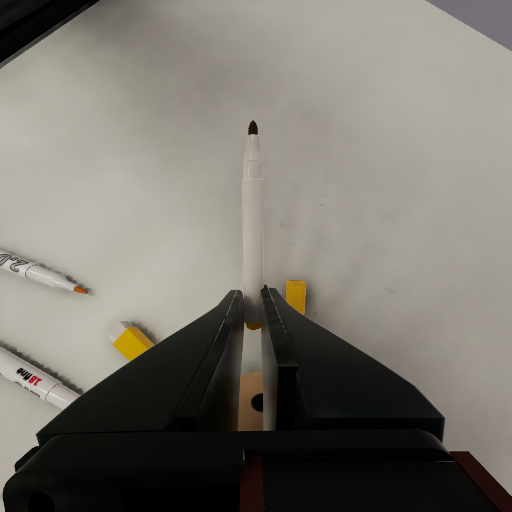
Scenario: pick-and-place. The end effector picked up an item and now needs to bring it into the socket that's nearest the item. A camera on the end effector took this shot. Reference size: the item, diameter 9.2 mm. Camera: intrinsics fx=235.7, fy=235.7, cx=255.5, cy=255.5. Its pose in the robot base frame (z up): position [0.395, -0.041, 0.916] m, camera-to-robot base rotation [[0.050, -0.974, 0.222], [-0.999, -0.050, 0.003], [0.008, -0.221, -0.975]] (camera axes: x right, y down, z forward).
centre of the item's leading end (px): [253, 326]
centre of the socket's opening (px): [262, 402]
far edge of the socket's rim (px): [262, 394]
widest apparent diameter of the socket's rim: 21 px
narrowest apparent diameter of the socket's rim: 17 px
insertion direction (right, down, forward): [0.01, 0.98, 0.22]
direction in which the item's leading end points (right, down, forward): [0.00, 0.97, 0.26]
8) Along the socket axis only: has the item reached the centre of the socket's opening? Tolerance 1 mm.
no
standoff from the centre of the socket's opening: 35 mm
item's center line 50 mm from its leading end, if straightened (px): [251, 219]
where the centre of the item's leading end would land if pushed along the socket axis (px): [254, 388]
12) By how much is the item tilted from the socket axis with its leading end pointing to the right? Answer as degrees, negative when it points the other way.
-1
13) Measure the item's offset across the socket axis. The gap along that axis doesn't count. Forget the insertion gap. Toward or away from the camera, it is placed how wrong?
Too far away from the camera
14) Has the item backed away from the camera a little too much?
Yes
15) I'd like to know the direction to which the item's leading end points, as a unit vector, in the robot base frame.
[-0.88, -0.05, -0.46]
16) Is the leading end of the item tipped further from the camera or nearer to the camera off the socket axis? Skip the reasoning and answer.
further
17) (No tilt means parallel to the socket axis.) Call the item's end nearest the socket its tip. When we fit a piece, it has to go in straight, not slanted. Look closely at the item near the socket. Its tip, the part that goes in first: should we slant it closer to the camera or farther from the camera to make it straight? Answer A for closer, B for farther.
A
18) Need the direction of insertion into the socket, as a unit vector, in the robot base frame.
[-0.90, -0.06, -0.43]
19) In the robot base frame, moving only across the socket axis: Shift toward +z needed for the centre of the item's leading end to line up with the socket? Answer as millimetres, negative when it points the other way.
+7
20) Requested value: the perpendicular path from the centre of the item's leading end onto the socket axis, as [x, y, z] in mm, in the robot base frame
[-3.3, -3.7, 7.5]
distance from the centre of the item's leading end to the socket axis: 9 mm
